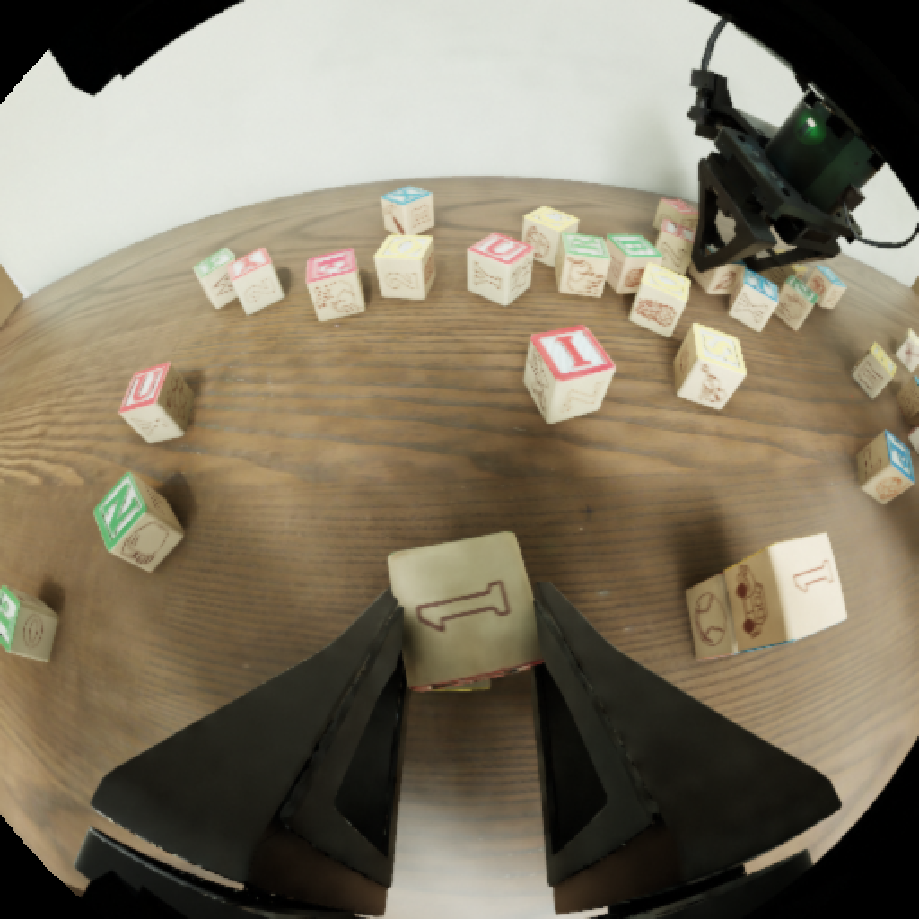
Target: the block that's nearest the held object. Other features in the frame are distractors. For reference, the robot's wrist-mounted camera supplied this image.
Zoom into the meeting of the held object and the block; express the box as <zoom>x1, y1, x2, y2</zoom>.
<zoom>290, 520, 560, 790</zoom>
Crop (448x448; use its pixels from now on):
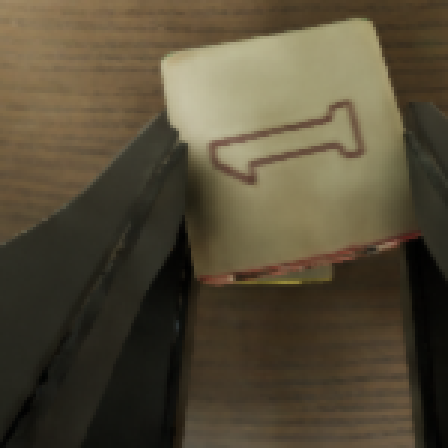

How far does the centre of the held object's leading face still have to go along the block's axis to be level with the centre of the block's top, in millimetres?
Unclear from nearly end-on: probably 4 to 18 mm. A look from the side would settle it.

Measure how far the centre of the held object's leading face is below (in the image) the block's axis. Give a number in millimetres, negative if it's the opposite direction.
-3

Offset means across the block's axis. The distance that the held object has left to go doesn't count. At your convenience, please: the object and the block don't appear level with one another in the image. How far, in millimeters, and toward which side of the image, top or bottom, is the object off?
Toward the top, 3 mm
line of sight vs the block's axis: 5°

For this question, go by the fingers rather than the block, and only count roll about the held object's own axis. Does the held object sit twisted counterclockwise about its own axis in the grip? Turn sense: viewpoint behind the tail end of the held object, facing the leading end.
yes

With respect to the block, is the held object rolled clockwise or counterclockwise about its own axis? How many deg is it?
counterclockwise, 10°

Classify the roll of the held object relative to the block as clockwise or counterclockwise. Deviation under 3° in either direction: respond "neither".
counterclockwise
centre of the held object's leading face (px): (285, 182)

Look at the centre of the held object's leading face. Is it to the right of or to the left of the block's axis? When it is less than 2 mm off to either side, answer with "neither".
right

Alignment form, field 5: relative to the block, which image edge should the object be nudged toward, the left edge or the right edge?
Left edge
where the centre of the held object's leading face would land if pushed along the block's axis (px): (286, 187)
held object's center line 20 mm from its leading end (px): (289, 158)
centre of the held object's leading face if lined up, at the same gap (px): (241, 197)
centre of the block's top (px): (244, 200)

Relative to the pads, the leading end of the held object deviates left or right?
left

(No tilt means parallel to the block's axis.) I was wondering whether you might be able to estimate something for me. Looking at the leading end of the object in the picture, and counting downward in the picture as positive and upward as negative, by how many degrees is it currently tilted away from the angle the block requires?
+4°

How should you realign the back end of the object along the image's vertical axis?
Tilt it down
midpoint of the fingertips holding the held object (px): (299, 134)
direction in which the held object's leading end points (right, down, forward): [-0.02, 0.57, 0.82]
